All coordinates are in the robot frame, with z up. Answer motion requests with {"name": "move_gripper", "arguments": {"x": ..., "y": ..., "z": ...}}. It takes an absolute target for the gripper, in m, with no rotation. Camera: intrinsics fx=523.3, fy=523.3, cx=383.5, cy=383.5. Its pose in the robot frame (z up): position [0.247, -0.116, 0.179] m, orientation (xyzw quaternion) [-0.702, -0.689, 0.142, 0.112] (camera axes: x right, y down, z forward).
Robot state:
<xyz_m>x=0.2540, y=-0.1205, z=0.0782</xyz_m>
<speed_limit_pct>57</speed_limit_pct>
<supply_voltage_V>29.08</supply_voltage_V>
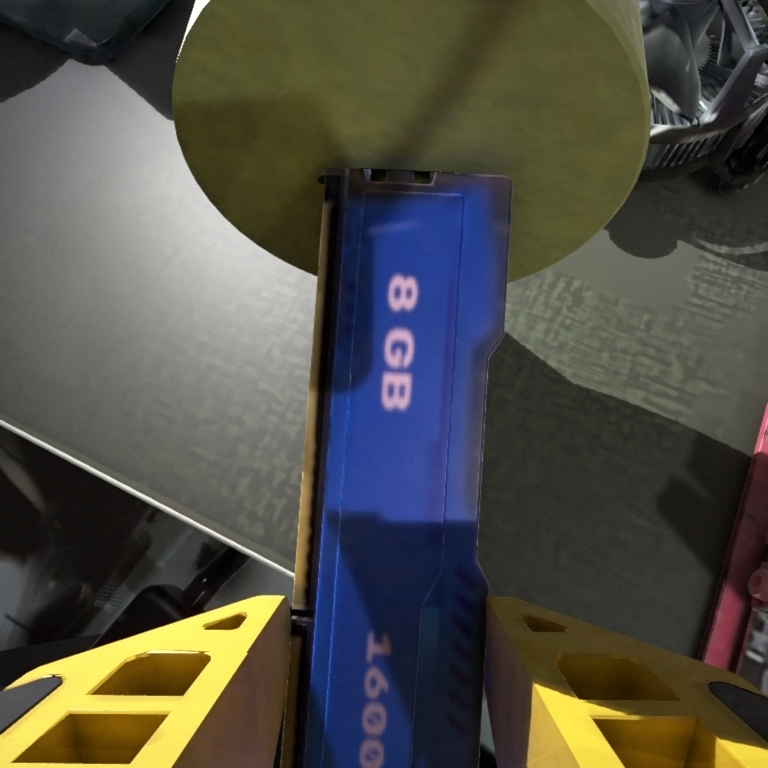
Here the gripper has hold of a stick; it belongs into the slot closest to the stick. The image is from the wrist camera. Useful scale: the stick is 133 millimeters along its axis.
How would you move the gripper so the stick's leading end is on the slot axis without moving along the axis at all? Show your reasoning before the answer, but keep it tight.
Now at x=0.2540, y=-0.1205, z=0.0782
Move by x=-0.0003, y=-0.0026, z=-0.0057
x: 0.2540 - 0.0003 = 0.2537
y: -0.1205 - 0.0026 = -0.1231
z: 0.0782 - 0.0057 = 0.0725
Answer: {"name": "move_gripper", "arguments": {"x": 0.2537, "y": -0.1231, "z": 0.0725}}

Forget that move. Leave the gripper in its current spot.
{"name": "move_gripper", "arguments": {"x": 0.2540, "y": -0.1205, "z": 0.0782}}

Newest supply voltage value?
29.08 V
